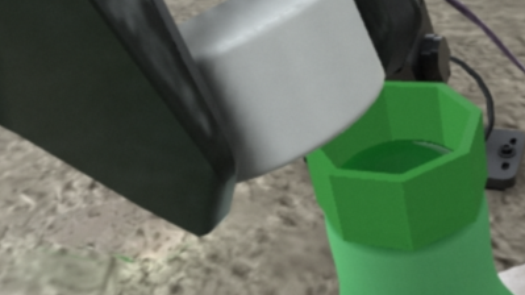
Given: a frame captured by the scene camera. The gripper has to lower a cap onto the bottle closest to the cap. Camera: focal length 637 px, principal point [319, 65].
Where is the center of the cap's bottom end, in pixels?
[278, 120]
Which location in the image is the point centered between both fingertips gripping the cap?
[336, 62]
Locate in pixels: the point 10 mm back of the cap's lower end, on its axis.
[244, 52]
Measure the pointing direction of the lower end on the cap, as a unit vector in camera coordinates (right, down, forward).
[0.40, 0.87, 0.28]
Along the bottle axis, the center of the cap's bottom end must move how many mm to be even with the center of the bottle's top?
5.9 mm
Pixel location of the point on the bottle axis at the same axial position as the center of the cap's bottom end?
[384, 88]
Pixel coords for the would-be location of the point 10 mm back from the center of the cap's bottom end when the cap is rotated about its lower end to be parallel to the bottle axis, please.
[261, 52]
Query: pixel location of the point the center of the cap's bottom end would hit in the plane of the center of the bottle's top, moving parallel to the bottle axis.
[288, 157]
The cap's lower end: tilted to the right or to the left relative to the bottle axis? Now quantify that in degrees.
right, 12 degrees
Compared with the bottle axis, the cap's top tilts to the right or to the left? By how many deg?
left, 12 degrees
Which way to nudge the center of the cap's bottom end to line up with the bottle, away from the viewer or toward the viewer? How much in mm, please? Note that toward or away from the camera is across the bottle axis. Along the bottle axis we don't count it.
away, 2.5 mm
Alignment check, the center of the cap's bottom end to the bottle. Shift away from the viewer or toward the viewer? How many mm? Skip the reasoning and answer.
away, 2.5 mm
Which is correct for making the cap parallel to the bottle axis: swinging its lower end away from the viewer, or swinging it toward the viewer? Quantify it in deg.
away, 10 degrees
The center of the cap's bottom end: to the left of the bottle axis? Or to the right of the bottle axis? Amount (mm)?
left, 14.4 mm
